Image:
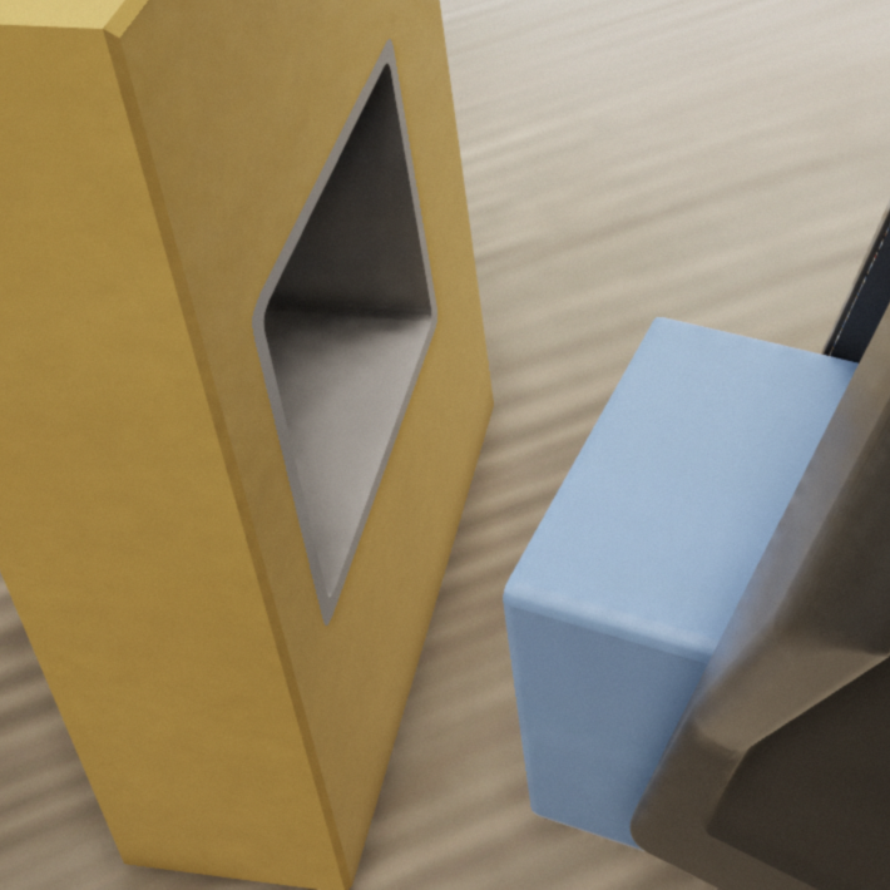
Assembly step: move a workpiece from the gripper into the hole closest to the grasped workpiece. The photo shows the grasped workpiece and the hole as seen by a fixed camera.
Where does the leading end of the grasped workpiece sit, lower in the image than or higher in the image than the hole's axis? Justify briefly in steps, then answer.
Leading end at [596, 556], hole at [361, 318]
Gap along the axis ≈ 23.9 mm
Pushed straight in, it lands at [311, 529]
Its miss has a component of 214.3 px down in the image
Scale that way ≈ 11.91 px/mm
Offset = 214.3 / 11.91 = 18.0 mm
Answer: Lower
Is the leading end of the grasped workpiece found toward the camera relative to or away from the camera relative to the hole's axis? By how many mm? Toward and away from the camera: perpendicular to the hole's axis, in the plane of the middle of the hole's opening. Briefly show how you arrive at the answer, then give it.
Leading end at [596, 556], hole at [361, 318]
Gap along the axis ≈ 23.9 mm
Pushed straight in, it lands at [311, 529]
Its miss has a component of 25.0 px toward the camera
Scale that way ≈ 3.63 px/mm
Offset = 25.0 / 3.63 = 6.9 mm
Answer: Toward, 6.9 mm
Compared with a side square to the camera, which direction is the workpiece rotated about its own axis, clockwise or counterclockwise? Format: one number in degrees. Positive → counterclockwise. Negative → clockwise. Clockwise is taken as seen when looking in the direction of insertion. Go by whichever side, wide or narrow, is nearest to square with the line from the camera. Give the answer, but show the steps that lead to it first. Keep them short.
Across its leading end, its midline runs from [515, 713] to [664, 424]
Square to the camera, that would run from [539, 749] to [649, 375]
So it's rolled about 35° clockwise
Answer: -35
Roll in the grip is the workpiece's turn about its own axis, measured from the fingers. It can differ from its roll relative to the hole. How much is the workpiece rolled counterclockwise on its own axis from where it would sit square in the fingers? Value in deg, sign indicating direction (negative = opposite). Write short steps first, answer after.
Across its leading end, its midline runs from [515, 713] to [664, 424]
Square in the fingers, that would run from [515, 716] to [664, 421]
So it's rolled about 1° clockwise
Answer: -1
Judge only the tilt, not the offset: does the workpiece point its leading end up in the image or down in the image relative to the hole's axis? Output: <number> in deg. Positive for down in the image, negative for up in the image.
-11
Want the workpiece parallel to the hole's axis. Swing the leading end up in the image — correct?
No
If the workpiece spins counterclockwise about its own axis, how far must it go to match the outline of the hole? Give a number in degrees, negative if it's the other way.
0
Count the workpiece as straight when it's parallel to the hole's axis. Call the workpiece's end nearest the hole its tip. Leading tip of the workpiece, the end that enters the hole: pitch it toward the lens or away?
Toward the lens
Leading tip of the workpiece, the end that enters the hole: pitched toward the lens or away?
Away
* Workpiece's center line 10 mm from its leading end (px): [713, 593]
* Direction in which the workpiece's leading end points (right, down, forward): [-0.92, -0.19, 0.34]
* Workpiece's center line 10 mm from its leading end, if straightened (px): [720, 567]
